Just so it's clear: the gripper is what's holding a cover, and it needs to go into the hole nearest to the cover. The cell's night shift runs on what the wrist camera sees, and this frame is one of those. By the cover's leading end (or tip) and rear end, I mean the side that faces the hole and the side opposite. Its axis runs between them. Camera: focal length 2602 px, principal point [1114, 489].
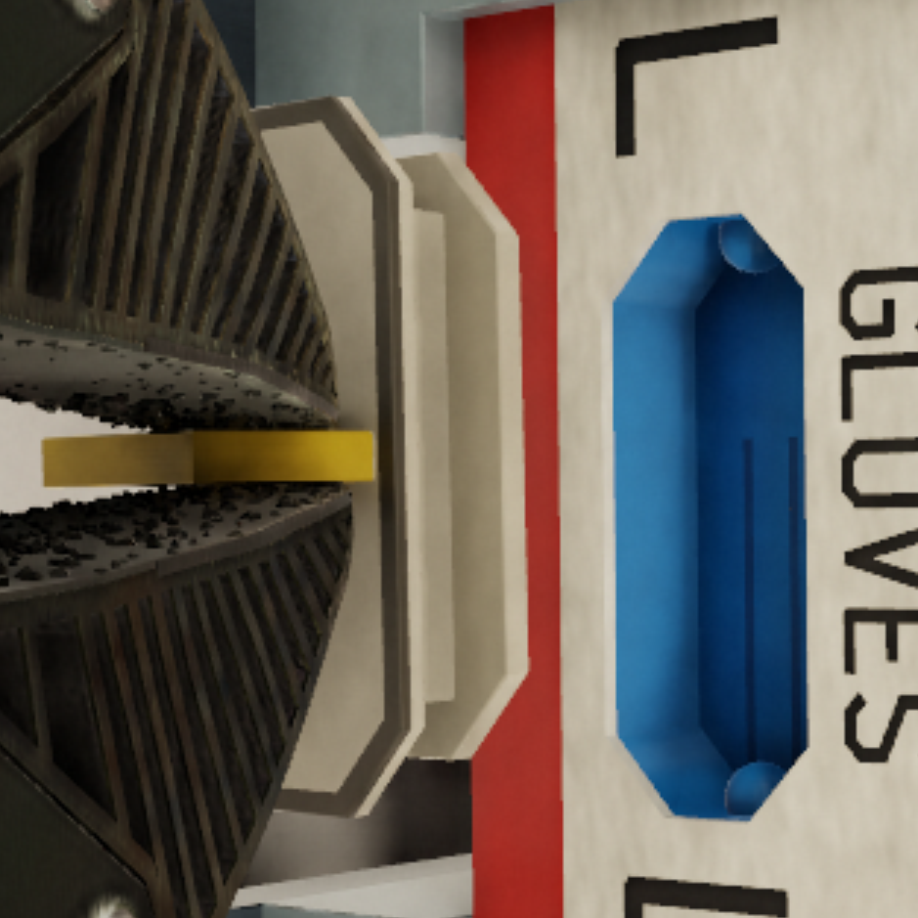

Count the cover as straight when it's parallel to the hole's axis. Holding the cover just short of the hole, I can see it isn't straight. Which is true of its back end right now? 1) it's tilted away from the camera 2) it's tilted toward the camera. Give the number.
1
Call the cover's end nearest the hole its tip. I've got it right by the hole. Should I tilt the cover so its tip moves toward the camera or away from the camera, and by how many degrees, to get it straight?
Tip away from the camera, 3°
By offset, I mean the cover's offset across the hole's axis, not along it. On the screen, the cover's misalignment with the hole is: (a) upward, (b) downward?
(a) upward
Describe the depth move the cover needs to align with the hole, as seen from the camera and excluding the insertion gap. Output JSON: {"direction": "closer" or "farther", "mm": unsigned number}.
{"direction": "farther", "mm": 1.9}
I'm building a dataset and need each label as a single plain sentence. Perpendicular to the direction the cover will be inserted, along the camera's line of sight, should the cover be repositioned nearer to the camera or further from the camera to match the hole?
It should be repositioned further from the camera.
